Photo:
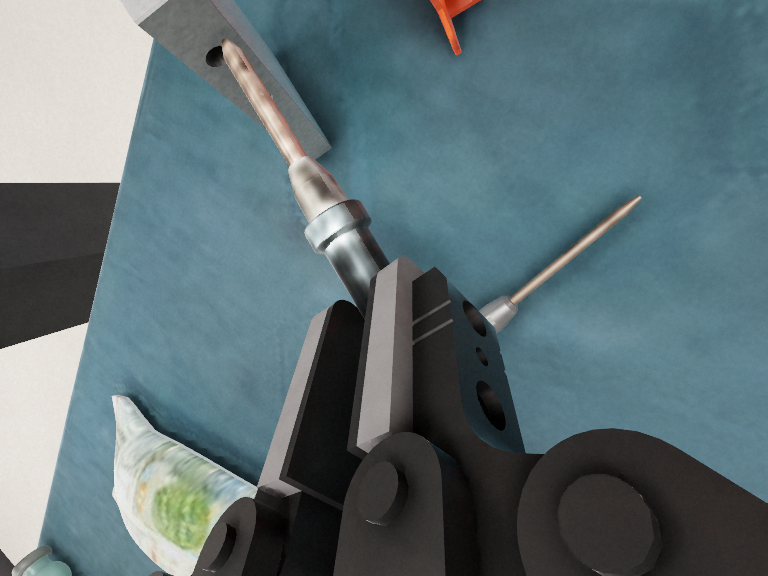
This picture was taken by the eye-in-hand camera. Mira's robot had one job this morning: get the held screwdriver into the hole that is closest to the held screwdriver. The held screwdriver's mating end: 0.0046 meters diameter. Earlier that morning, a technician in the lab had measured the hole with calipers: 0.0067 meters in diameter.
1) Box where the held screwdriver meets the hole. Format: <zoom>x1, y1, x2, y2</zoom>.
<zoom>180, 0, 370, 190</zoom>
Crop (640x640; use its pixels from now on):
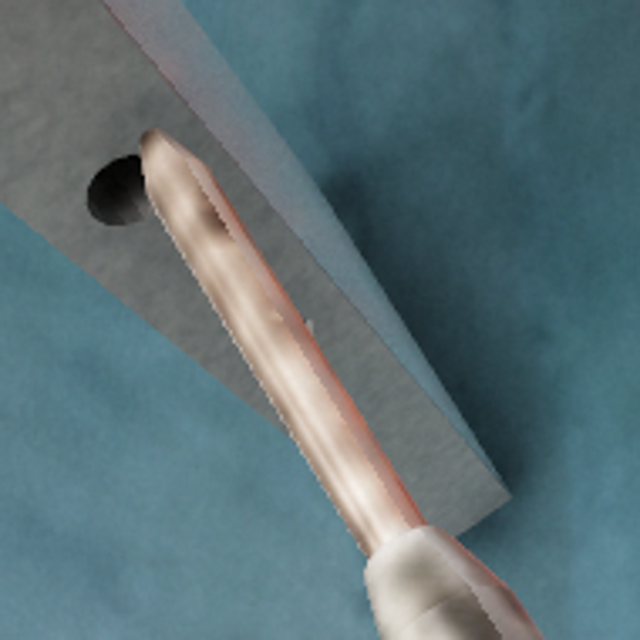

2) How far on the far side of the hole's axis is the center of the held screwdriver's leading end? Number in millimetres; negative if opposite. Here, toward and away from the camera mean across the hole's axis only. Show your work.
Leading end at x=153, y=141, hole at x=129, y=190
Gap along the axis ≈ 3.7 mm
Pushed straight in, it lands at x=124, y=95
Its miss has a component of 84.8 px towards the camera
Scale that way ≈ 10.91 px/mm
Offset = 84.8 / 10.91 = 7.8 mm
Final answer: -7.8

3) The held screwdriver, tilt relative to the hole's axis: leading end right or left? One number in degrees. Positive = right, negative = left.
+1

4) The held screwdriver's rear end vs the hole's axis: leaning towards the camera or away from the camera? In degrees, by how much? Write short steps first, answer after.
Leading end at x=153, y=141
30 mm back along its center line: x=375, y=505
If it were straight, that would be at x=390, y=519
The difference has a component of 18.1 px towards the camera
At about 6.37 px/mm, that's 18.1 / 6.37 = 2.8 mm
Its rear end leans asin(2.8 / 30) = 5° that way, so its leading end points away from the camera
Final answer: towards, 5°

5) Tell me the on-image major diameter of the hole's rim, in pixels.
90 px

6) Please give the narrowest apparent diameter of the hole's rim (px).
66 px

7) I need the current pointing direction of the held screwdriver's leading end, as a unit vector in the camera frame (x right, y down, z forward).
[-0.52, -0.85, 0.09]

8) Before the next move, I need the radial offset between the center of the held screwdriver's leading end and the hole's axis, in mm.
8.4 mm
